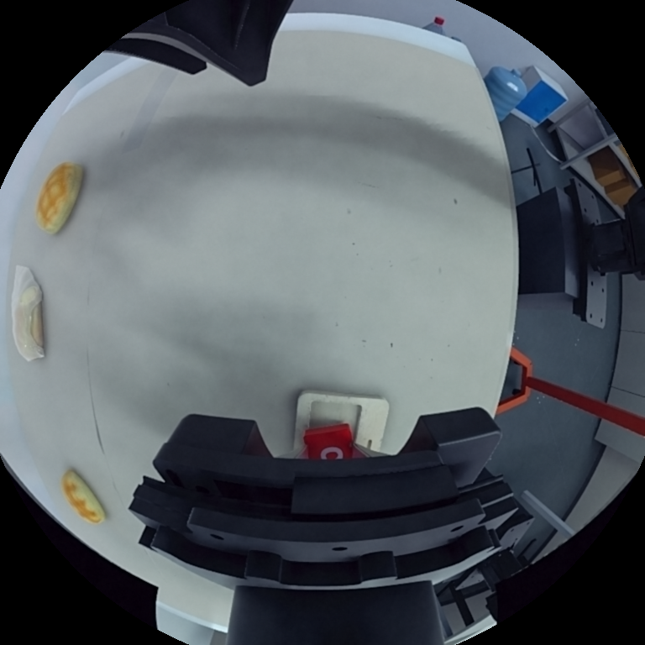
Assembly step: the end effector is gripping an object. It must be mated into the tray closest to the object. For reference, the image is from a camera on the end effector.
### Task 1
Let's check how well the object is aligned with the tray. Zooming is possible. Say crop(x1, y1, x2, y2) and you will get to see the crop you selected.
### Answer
crop(260, 370, 440, 550)
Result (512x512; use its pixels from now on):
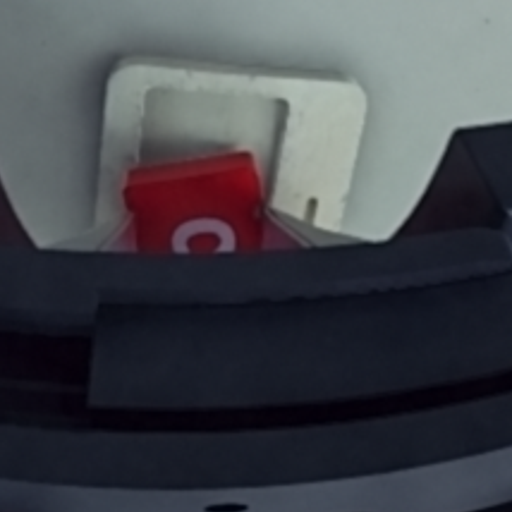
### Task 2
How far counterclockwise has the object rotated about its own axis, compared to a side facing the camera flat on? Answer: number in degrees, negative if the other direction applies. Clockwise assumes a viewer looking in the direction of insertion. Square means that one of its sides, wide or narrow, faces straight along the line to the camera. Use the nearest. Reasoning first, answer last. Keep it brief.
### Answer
Across its leading end, its midline runs from (137, 222) to (263, 202)
Square to the camera, that would run from (135, 215) to (263, 209)
So it's rolled about 8° counterclockwise
So: 8
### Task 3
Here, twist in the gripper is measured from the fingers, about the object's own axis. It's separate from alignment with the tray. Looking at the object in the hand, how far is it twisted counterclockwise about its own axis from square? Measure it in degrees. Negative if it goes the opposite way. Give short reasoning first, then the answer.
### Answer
Across its leading end, its midline runs from (137, 222) to (263, 202)
Square in the fingers, that would run from (135, 213) to (263, 211)
So it's rolled about 10° counterclockwise
So: 10
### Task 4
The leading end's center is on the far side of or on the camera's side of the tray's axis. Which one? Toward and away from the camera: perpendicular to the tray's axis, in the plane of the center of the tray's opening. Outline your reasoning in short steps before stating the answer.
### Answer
Leading end at (199, 213), tray at (200, 217)
Gap along the axis ≈ 0.6 mm
Pushed straight in, it lands at (199, 212)
Its miss has a component of 5.0 px towards the camera
Scale that way ≈ 3.27 px/mm
Offset = 5.0 / 3.27 = 1.5 mm
So: camera's side
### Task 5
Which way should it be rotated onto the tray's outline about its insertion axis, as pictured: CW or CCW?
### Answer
CW
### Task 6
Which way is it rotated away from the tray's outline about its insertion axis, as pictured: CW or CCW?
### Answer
CCW
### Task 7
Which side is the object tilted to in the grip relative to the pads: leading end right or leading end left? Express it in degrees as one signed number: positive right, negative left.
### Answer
0
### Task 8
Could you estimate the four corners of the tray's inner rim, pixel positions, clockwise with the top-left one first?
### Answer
(144, 85), (292, 98), (247, 321), (120, 311)
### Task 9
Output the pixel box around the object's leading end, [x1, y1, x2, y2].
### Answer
[123, 147, 271, 271]
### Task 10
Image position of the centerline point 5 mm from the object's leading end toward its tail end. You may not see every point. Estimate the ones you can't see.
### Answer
(200, 224)
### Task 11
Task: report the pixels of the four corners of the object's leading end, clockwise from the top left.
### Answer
(123, 168), (253, 147), (271, 252), (149, 271)
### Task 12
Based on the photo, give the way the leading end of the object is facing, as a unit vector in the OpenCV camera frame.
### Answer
[0.01, -0.05, 1.00]
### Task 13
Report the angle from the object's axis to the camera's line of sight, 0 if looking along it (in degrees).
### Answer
32°
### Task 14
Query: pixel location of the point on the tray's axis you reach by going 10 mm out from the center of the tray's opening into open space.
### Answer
(201, 239)
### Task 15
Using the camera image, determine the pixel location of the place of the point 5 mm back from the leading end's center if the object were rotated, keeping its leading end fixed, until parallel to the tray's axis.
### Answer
(200, 224)
